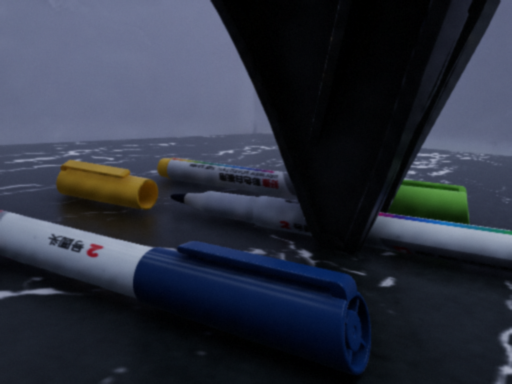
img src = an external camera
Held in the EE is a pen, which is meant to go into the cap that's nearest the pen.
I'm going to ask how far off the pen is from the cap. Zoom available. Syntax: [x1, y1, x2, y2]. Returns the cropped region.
[120, 140, 270, 290]
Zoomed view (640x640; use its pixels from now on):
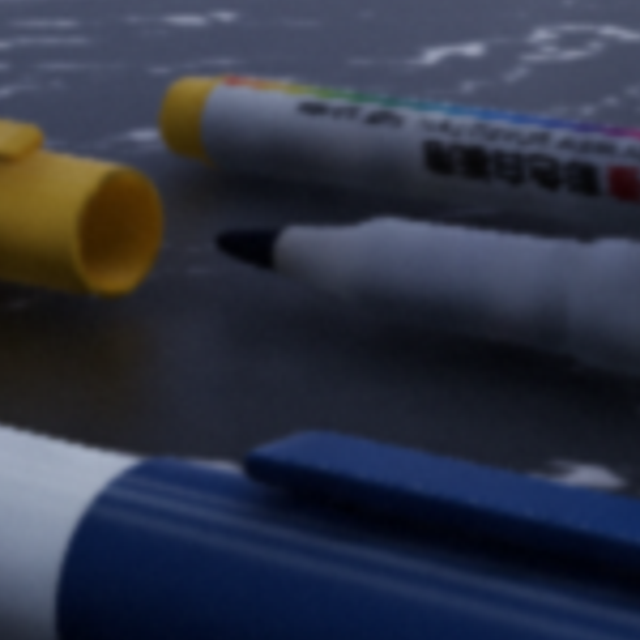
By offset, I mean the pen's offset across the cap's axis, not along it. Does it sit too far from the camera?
Yes.
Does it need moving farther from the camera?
No.
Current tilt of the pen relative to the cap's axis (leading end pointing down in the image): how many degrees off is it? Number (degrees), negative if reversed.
1
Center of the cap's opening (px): [119, 233]
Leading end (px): [217, 240]
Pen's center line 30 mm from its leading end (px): [519, 289]
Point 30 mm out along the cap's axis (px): [427, 292]
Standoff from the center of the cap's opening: 1.9 mm
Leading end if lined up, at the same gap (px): [137, 236]
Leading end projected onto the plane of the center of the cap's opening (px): [199, 237]
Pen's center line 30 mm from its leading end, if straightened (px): [519, 297]
